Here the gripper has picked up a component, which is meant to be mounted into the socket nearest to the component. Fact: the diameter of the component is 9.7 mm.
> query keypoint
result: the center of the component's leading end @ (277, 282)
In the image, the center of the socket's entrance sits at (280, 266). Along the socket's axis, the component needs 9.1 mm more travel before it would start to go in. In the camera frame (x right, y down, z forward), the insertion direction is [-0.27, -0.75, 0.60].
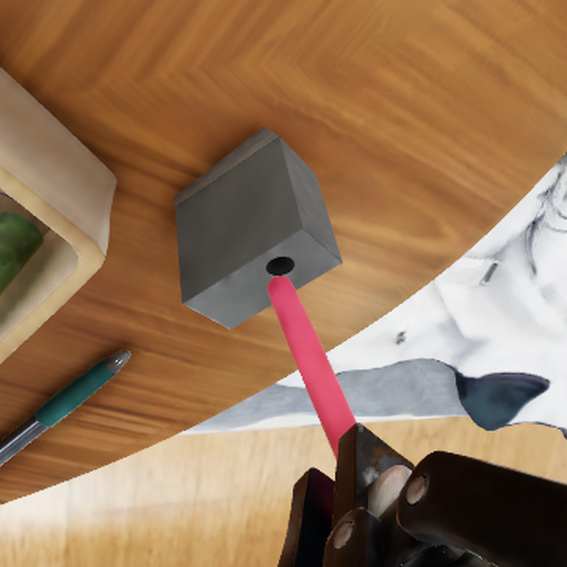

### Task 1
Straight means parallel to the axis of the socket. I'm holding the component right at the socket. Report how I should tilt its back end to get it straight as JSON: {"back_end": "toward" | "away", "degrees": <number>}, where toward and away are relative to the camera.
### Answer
{"back_end": "away", "degrees": 6.6}

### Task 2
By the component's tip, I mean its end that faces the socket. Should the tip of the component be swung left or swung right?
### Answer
It should be swung right.

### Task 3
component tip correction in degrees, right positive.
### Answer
8.3

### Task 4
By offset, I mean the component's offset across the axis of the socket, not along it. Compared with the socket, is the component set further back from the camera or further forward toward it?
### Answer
Further forward

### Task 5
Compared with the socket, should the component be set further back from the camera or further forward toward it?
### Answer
Further back
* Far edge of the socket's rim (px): (282, 275)
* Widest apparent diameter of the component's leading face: 23 px
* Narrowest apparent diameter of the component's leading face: 16 px
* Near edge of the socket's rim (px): (278, 256)
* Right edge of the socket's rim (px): (294, 263)
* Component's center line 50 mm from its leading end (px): (325, 392)
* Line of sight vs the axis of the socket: 49.5°
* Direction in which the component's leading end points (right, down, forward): [-0.41, -0.64, 0.65]
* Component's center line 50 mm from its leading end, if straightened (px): (303, 409)
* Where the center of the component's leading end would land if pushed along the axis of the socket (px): (273, 263)
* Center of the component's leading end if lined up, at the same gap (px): (284, 285)
